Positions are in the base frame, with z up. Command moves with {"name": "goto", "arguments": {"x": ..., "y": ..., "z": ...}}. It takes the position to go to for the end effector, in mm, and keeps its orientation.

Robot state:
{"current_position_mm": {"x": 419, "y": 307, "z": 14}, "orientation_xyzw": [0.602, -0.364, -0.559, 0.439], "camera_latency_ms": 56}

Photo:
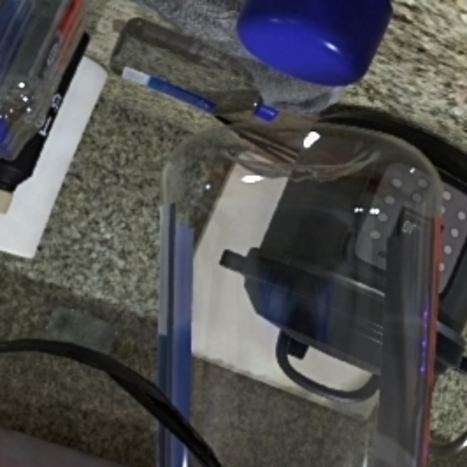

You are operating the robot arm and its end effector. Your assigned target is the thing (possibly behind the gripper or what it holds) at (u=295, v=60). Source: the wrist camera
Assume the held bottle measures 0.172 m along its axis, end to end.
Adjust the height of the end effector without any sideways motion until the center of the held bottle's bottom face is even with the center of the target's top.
{"name": "goto", "arguments": {"x": 419, "y": 307, "z": -1}}
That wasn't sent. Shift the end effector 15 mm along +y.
{"name": "goto", "arguments": {"x": 419, "y": 322, "z": 14}}
